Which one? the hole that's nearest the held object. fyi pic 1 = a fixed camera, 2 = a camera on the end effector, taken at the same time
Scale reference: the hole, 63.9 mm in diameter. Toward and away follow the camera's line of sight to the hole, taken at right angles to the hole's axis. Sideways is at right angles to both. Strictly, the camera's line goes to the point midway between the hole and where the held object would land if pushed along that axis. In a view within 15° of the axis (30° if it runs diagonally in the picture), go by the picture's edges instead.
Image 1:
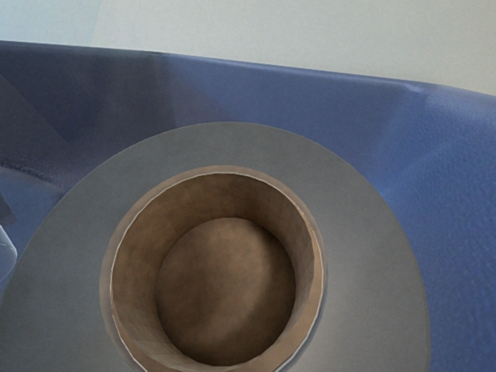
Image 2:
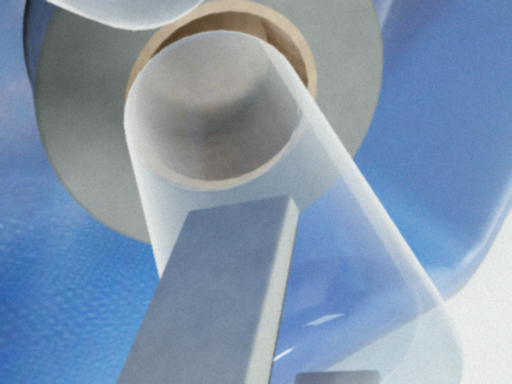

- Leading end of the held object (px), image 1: [219, 260]
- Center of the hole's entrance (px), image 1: [214, 248]
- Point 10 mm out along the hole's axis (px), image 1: [209, 235]
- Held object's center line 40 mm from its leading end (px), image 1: [196, 201]
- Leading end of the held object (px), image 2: [215, 117]
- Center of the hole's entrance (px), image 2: [226, 102]
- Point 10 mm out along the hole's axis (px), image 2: [235, 113]
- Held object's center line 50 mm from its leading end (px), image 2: [250, 197]
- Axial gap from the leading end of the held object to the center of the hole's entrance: 5.0 mm
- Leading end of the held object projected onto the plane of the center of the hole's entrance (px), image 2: [211, 111]
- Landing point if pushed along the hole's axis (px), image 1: [221, 265]
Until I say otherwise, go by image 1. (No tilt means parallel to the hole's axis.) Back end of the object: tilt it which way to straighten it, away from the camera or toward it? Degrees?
Away from the camera, 6.5°
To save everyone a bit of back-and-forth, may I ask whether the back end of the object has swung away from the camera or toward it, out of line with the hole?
Toward
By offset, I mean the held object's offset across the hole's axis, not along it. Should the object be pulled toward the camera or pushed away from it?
pushed
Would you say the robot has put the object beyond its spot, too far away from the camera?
No
